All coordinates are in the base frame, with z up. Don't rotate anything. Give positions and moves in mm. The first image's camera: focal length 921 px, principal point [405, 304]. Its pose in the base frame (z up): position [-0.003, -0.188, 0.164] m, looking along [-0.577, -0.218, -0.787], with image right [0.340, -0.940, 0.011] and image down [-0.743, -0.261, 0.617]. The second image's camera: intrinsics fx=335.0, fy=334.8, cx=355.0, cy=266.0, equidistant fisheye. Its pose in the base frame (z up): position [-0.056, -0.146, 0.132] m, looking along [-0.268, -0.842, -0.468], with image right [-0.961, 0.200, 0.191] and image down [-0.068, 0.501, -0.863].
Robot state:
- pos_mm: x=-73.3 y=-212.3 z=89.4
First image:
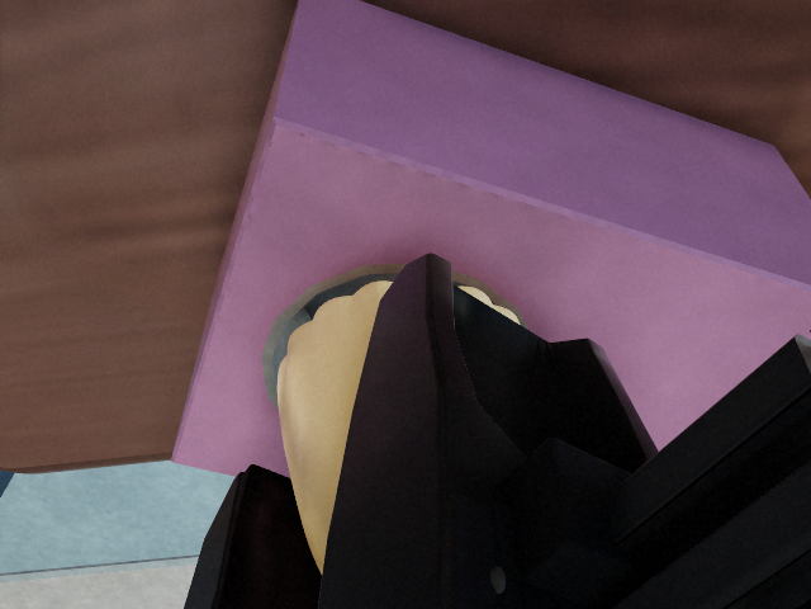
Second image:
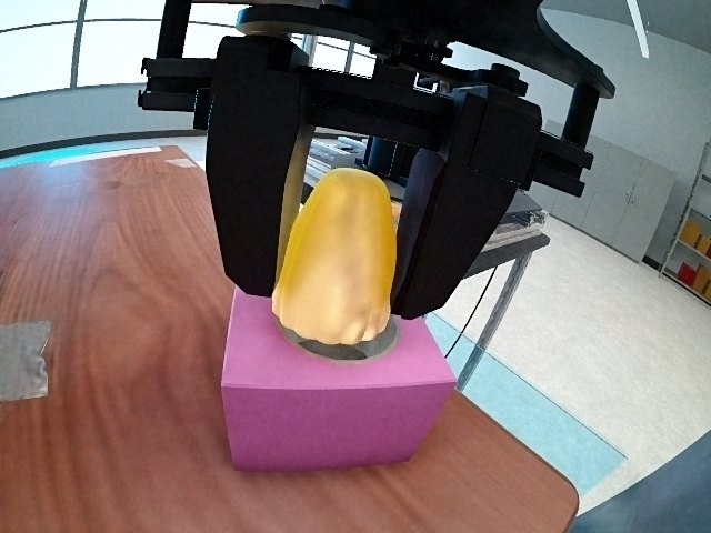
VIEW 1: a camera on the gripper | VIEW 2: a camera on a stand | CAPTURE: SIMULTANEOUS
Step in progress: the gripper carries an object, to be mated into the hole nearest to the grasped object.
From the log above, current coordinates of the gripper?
x=-73.3 y=-212.3 z=89.4
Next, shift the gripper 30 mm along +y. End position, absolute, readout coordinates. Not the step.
x=-73.3 y=-182.3 z=89.4
